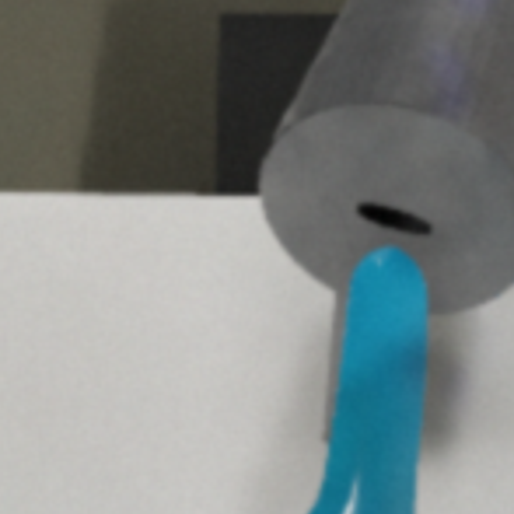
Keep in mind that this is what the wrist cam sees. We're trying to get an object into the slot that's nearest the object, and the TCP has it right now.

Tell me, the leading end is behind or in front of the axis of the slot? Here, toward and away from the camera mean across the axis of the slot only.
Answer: In front
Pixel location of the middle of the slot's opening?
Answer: (394, 219)
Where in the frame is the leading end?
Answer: (392, 251)
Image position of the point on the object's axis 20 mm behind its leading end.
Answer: (382, 350)
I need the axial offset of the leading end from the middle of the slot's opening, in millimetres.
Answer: 11
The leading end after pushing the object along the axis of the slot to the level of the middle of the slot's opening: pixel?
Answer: (407, 204)
